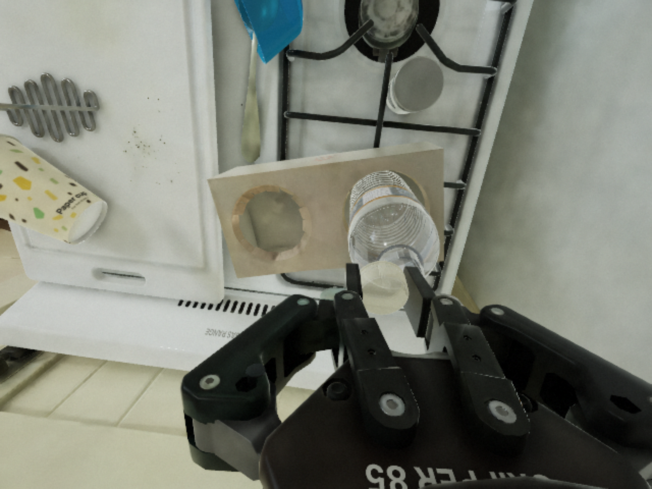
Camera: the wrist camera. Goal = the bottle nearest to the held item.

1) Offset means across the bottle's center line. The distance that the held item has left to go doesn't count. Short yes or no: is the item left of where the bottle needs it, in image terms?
Yes
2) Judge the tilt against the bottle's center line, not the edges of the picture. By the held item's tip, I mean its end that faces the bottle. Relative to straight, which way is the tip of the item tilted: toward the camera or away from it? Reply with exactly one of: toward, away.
toward
